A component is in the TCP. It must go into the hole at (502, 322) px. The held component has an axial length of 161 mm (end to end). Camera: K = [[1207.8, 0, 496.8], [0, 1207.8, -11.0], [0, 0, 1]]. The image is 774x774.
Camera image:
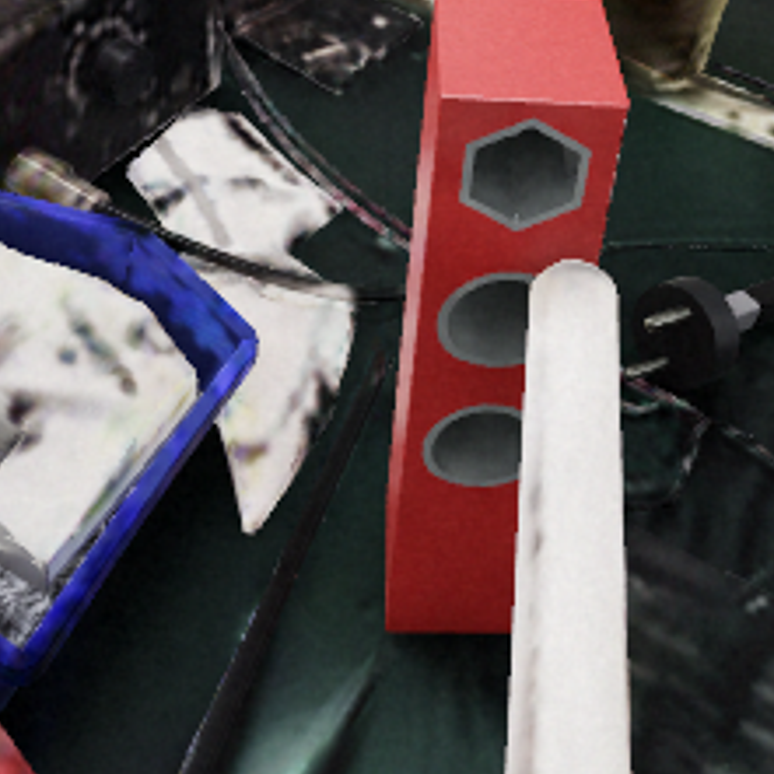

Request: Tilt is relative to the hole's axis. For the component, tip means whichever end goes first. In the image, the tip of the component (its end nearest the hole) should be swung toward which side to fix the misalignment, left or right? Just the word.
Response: left
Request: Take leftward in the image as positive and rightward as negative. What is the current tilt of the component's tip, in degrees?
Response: -7°
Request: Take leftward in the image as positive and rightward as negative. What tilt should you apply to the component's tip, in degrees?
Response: 7°
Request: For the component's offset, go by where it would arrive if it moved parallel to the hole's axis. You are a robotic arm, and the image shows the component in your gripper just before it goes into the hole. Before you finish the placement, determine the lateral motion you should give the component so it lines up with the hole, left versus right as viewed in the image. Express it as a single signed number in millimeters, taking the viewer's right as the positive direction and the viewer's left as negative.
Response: -14.8 mm
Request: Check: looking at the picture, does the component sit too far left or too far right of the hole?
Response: Too far right
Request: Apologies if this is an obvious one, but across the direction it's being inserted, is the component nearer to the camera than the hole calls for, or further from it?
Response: nearer
